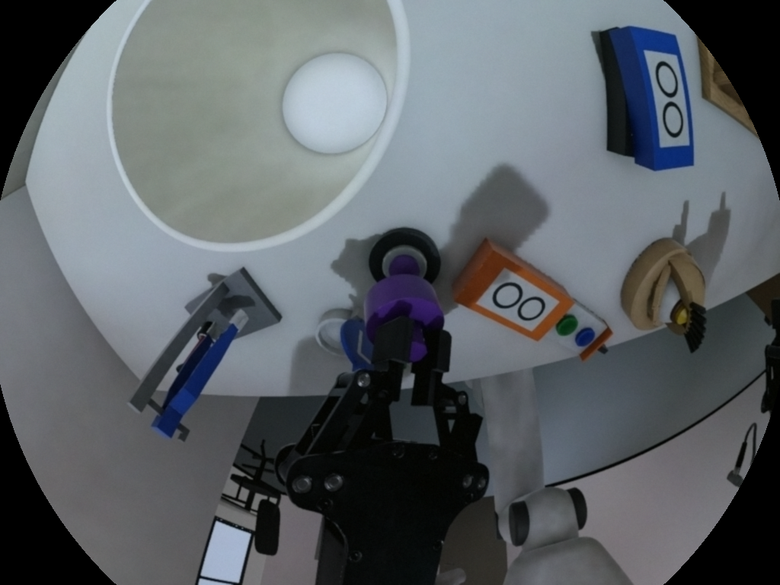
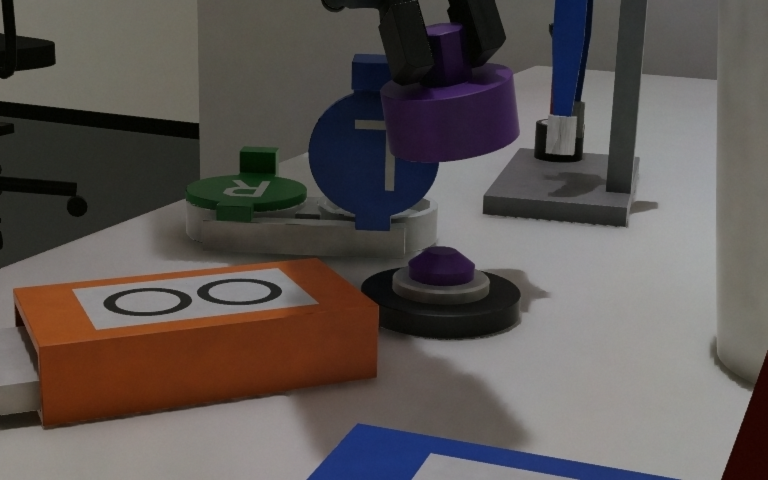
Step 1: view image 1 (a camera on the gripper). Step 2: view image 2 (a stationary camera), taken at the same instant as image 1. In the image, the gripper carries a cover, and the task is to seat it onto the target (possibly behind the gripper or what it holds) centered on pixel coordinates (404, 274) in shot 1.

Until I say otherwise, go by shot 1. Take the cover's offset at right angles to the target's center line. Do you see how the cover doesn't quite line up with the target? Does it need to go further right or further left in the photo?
It needs to go further right.
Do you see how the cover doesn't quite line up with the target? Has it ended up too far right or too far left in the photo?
It's ended up too far left.
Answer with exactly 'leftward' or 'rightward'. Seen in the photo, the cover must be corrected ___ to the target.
rightward
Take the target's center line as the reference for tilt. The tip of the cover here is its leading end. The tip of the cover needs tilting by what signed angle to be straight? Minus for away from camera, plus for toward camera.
-4°
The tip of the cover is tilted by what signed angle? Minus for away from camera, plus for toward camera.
+4°
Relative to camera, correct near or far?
Far
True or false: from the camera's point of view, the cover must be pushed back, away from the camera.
True
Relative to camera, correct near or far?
Far
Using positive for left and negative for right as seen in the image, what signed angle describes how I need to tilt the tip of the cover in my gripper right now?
-11°
